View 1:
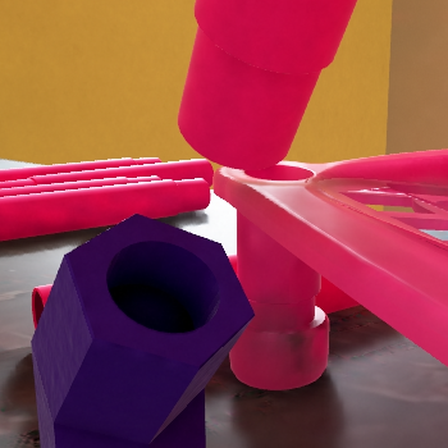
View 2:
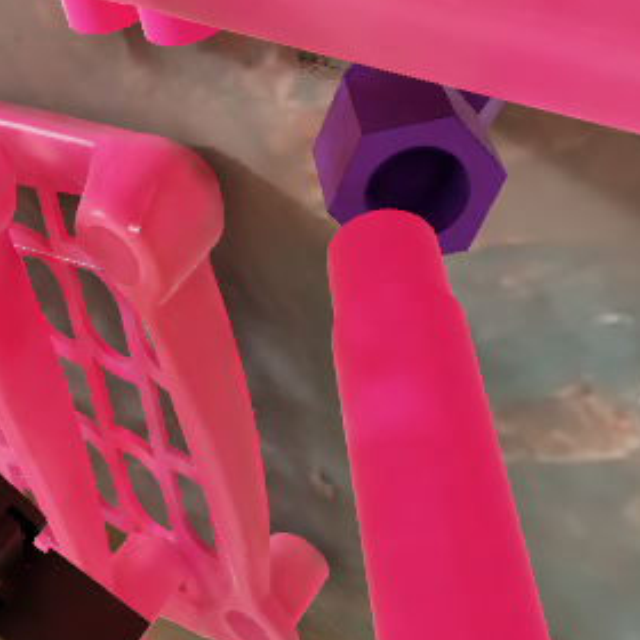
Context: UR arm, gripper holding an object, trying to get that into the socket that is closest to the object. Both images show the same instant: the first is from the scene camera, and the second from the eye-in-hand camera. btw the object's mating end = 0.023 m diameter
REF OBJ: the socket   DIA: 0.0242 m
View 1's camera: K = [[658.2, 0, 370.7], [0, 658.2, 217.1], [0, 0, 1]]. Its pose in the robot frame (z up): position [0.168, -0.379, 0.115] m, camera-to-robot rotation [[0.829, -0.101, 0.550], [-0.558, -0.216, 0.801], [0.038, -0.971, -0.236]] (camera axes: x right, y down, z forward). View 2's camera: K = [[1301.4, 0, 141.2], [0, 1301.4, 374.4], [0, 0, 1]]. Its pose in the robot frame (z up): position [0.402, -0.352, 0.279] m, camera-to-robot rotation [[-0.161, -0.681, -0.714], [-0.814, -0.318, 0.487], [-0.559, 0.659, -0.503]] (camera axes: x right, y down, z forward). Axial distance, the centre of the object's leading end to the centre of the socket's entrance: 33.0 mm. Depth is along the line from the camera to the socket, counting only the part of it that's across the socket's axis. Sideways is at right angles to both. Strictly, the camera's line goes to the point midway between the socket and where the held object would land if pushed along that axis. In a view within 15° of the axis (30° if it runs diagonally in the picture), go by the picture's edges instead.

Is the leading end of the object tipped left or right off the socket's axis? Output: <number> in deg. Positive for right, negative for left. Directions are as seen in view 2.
4
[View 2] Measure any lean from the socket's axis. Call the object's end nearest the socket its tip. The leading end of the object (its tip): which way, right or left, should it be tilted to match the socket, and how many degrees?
Left, 4°
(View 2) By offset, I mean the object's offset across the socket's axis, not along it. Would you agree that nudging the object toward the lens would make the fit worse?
Yes
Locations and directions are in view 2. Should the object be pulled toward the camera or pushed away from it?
pushed
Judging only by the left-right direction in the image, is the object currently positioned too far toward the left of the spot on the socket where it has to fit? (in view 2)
Yes
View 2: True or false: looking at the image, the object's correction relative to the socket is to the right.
True
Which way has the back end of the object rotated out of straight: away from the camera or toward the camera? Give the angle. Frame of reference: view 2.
Away from the camera, 8°
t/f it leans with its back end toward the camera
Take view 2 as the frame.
false
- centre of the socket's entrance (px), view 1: [165, 284]
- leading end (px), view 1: [234, 133]
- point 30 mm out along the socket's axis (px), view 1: [218, 188]
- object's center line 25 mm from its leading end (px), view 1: [268, 26]
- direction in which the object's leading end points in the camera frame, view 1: [-0.37, 0.68, 0.64]
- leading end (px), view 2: [381, 251]
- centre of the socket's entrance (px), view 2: [417, 194]
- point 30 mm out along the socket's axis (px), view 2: [442, 262]
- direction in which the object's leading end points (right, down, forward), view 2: [0.00, -0.70, 0.71]
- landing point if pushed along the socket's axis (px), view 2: [358, 176]
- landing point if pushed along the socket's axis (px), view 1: [179, 238]
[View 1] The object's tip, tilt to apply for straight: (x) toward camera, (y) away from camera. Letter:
x
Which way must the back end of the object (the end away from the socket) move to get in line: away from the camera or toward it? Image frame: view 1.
Away from the camera
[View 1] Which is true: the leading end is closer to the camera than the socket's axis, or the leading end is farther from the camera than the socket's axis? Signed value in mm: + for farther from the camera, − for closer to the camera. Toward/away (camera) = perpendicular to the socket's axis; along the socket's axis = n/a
14.4
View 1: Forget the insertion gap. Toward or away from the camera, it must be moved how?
Toward the camera
